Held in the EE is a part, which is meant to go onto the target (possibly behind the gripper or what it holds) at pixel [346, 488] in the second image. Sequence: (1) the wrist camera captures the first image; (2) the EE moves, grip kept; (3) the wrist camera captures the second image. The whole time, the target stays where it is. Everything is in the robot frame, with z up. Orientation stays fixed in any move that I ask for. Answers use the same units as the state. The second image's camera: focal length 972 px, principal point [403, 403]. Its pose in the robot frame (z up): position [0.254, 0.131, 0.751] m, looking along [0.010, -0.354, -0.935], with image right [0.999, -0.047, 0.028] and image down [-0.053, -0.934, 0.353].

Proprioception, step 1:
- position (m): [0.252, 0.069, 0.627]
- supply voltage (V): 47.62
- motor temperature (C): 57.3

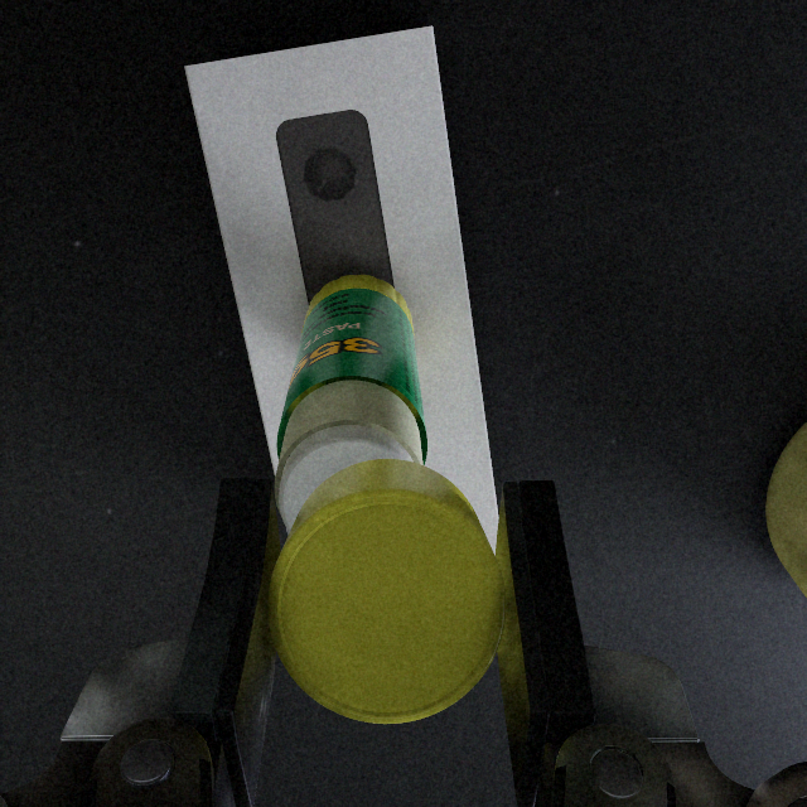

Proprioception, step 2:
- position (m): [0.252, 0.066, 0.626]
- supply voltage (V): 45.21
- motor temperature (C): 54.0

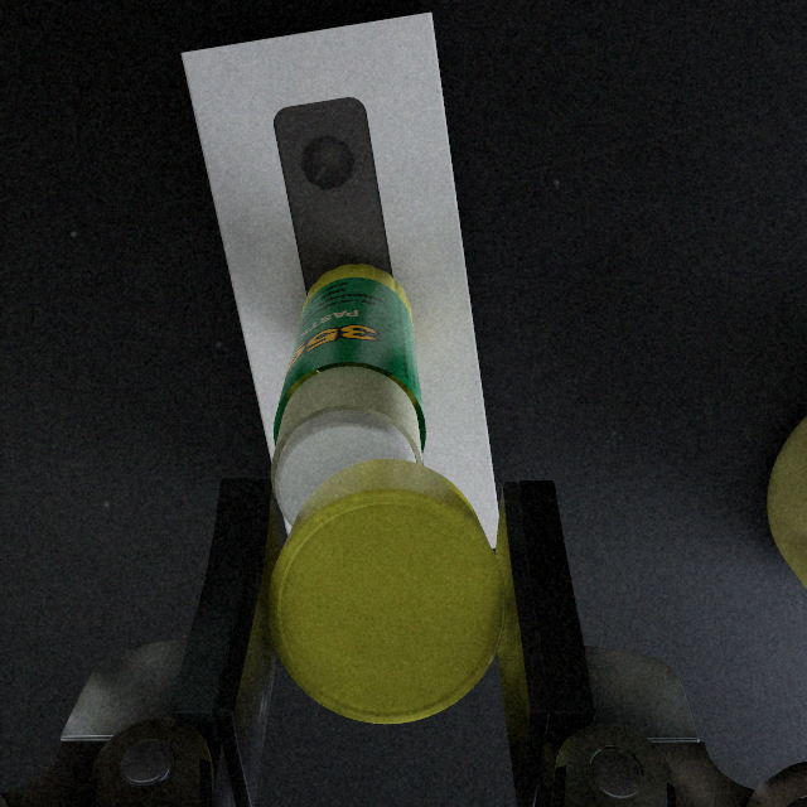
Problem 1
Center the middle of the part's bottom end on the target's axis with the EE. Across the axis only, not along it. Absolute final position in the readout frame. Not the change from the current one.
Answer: [0.245, 0.068, 0.626]
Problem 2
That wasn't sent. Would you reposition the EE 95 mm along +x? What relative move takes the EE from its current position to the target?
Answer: [0.095, 0.000, 0.000]
